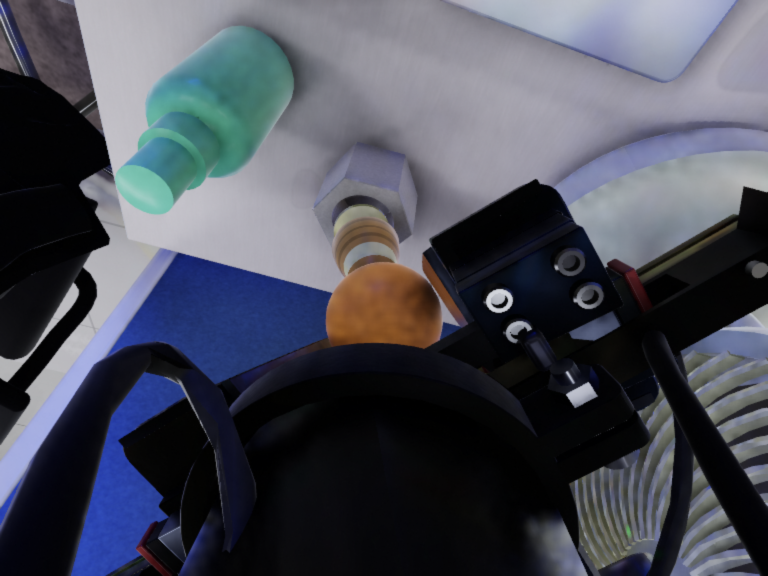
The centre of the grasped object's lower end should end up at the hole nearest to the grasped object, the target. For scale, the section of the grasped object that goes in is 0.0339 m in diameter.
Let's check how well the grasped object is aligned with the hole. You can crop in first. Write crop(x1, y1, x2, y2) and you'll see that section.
crop(240, 130, 550, 440)
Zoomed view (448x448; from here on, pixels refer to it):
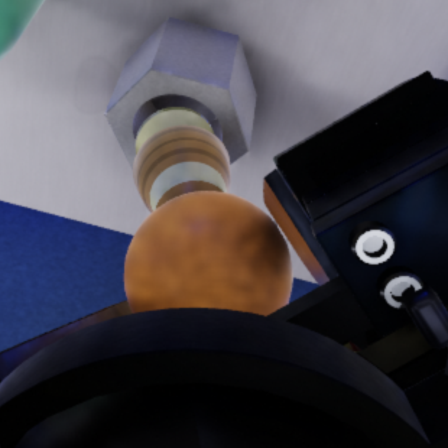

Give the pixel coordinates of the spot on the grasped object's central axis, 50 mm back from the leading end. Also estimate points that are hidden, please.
(193, 213)

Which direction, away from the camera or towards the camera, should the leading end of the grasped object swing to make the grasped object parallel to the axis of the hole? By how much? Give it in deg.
towards, 16°

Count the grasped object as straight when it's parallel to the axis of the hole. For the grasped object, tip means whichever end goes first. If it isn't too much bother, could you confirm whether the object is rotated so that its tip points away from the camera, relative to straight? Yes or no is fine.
Yes

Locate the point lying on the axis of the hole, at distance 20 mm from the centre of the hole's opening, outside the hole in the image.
(168, 166)

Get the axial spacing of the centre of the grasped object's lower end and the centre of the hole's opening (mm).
7.1 mm

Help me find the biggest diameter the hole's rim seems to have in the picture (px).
91 px

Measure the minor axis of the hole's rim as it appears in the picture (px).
72 px

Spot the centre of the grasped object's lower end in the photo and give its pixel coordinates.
(175, 144)

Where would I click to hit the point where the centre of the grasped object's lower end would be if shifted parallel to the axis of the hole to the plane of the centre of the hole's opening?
(178, 133)

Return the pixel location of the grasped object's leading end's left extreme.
(136, 137)

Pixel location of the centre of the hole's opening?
(177, 133)

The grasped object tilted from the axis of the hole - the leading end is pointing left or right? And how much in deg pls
left, 12°

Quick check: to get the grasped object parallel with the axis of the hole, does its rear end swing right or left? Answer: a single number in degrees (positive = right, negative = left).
-12

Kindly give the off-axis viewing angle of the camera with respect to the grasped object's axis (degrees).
26°
